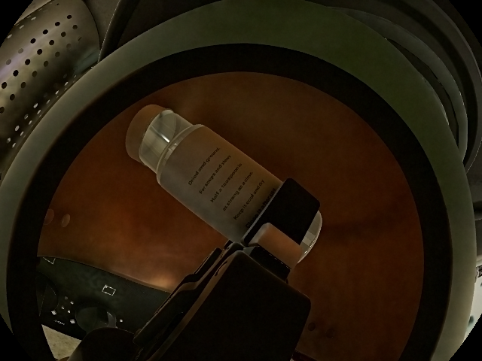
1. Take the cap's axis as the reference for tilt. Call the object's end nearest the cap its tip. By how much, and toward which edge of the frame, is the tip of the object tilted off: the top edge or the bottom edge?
12° toward the top edge
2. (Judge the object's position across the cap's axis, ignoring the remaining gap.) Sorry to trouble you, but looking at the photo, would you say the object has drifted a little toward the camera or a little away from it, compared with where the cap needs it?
toward
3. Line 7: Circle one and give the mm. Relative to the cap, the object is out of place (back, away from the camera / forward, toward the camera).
Forward, toward the camera, 6.8 mm
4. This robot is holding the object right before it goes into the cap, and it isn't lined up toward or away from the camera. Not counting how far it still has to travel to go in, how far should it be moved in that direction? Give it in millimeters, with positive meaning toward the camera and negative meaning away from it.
-6.8 mm
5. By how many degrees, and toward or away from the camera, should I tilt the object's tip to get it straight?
2 degrees, toward the camera.
